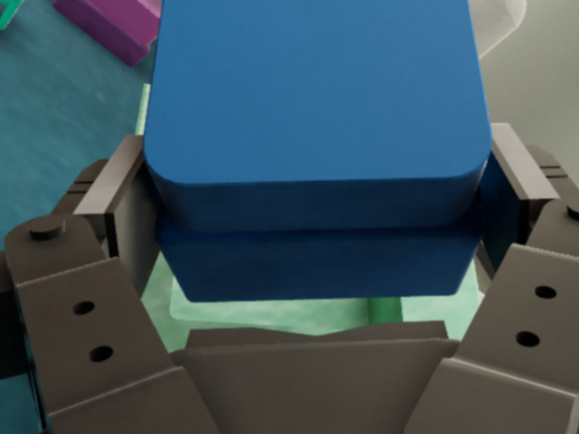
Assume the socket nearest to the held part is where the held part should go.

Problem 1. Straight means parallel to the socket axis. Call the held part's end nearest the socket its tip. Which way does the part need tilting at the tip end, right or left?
Left
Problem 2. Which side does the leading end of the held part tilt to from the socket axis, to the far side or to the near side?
far side
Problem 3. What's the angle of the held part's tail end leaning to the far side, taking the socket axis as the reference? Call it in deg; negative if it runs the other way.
-11
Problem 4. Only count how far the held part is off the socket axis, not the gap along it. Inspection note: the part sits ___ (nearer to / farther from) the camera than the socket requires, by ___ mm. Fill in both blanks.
Nearer to, 8.1 mm
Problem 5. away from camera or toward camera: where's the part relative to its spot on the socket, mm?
toward camera, 8.1 mm
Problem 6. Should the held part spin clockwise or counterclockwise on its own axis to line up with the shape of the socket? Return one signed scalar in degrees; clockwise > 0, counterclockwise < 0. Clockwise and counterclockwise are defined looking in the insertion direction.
0
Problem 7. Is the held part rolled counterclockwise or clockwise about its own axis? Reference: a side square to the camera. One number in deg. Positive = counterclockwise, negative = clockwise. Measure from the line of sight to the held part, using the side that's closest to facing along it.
-1
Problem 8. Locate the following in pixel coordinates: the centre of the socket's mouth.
[291, 219]
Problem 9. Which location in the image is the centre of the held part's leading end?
[320, 174]
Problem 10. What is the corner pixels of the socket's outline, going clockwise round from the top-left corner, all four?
[191, 119], [385, 142], [404, 333], [168, 318]
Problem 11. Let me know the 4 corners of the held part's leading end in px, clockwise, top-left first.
[205, 74], [431, 69], [460, 295], [184, 303]
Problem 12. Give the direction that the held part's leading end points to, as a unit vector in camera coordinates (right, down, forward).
[0.00, 0.57, 0.82]
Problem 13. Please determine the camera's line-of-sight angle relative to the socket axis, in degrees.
31
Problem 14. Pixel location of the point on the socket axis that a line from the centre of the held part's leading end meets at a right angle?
[321, 148]
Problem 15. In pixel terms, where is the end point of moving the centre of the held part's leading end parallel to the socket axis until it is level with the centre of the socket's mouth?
[289, 244]
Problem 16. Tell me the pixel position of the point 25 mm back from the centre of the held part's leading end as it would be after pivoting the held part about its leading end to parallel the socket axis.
[345, 118]
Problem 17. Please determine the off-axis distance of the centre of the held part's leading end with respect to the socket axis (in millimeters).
8.5
